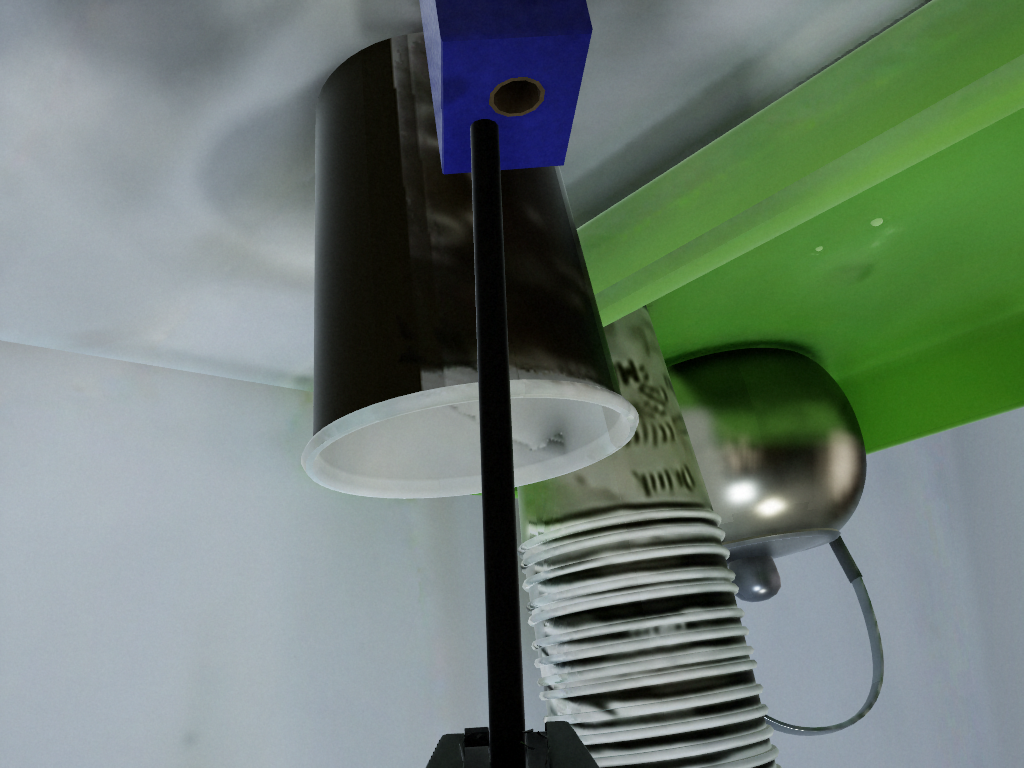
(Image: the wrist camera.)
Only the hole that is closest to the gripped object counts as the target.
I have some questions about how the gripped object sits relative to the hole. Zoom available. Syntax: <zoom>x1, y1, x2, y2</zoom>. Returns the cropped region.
<zoom>340, 20, 710, 390</zoom>
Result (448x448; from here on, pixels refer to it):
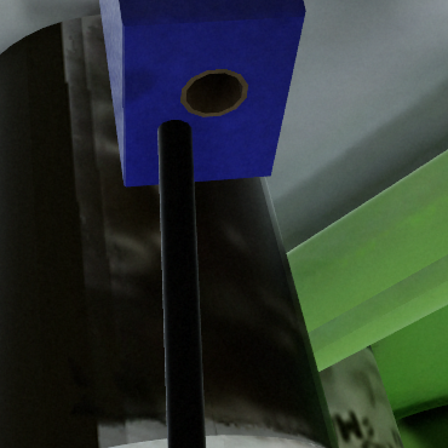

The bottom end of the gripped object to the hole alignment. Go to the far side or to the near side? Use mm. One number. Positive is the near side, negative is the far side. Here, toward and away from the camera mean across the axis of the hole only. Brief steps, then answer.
Leading end at (174, 130), hole at (214, 93)
Gap along the axis ≈ 10.5 mm
Pushed straight in, it lands at (164, 63)
Its miss has a component of 39.2 px to the near side
Scale that way ≈ 5.37 px/mm
Offset = 39.2 / 5.37 = 7.3 mm
Final answer: -7.3

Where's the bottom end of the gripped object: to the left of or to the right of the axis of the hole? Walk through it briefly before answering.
Leading end at (174, 130), hole at (214, 93)
Gap along the axis ≈ 10.5 mm
Pushed straight in, it lands at (164, 63)
Its miss has a component of 44.5 px left
Scale that way ≈ 7.69 px/mm
Offset = 44.5 / 7.69 = 5.8 mm
Final answer: Left

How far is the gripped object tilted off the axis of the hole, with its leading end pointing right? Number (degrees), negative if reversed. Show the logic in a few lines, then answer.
Leading end at (174, 130)
30 mm back along its center line: (183, 354)
If it were straight, that would be at (209, 347)
The difference has a component of 27.4 px left
At about 8.87 px/mm, that's 27.4 / 8.87 = 3.1 mm
Its rear end leans asin(3.1 / 30) = 6° that way, so its leading end points right
Final answer: +6

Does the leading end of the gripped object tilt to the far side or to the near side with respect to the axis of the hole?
Near side

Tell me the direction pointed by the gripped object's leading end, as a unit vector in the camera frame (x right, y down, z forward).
[-0.04, -0.95, 0.32]
